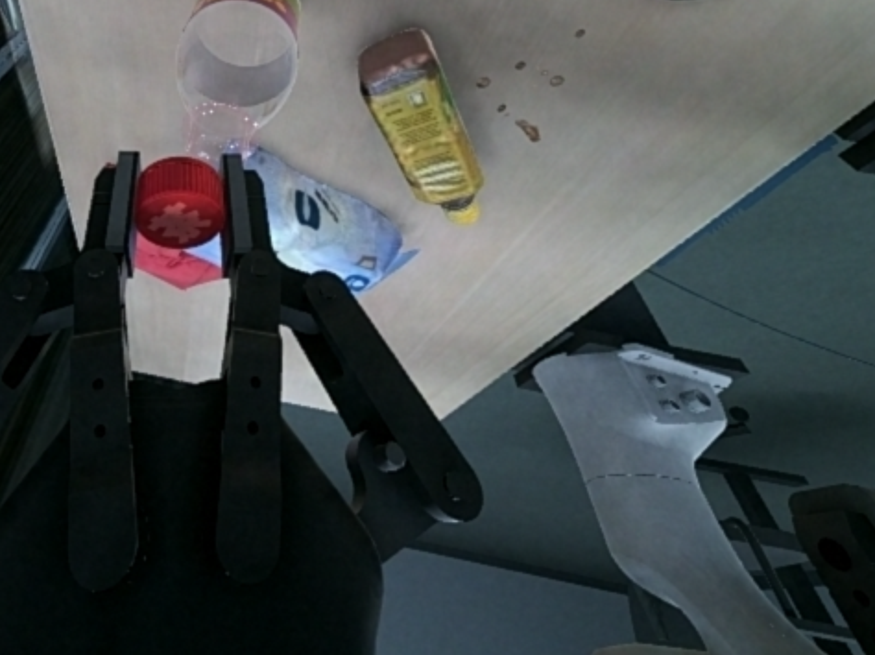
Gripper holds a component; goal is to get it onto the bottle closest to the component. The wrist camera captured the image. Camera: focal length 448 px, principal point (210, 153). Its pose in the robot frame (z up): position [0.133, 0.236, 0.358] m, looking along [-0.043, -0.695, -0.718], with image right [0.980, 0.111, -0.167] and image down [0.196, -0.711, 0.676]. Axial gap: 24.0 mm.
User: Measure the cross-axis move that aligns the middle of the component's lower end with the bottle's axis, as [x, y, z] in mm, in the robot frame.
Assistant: [9.1, -6.7, 0.0]
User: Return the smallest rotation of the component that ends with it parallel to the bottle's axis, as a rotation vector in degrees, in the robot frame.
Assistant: [3, -12, 0]
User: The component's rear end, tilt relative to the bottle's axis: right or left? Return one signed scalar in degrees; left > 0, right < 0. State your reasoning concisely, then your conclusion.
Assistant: Leading end at (179, 187)
10 mm back along its center line: (179, 209)
If it were straight, that would be at (173, 209)
The difference has a component of 6.1 px right
At about 3.05 px/mm, that's 6.1 / 3.05 = 2.0 mm
Its rear end leans asin(2.0 / 10) = 12° that way, so its leading end points left
Final answer: -12
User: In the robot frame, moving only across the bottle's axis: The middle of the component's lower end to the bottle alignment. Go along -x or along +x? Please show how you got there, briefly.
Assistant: Move right ≈ 9.6 mm, along [1.00, -0.08, 0.00]
Move farther from the camera ≈ 6.0 mm, along [-0.08, -1.00, 0.00]
x: 9.6 × 1.0 + 6.0 × -0.08 = 9.1 mm
Final answer: +x
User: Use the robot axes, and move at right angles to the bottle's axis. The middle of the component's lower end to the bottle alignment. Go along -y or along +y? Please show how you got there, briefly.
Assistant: Move right ≈ 9.6 mm, along [1.00, -0.08, 0.00]
Move farther from the camera ≈ 6.0 mm, along [-0.08, -1.00, 0.00]
y: 9.6 × -0.08 + 6.0 × -1.0 = -6.8 mm
Final answer: -y
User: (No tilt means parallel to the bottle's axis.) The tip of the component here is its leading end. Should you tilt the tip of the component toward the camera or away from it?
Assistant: toward
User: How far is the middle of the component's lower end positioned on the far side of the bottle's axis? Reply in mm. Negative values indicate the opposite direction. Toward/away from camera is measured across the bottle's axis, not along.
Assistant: -6.0
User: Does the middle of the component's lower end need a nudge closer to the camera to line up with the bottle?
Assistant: no
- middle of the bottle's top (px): (214, 158)
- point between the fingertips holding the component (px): (179, 182)
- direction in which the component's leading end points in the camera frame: [-0.04, -0.66, 0.75]
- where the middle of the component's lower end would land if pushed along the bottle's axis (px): (193, 141)
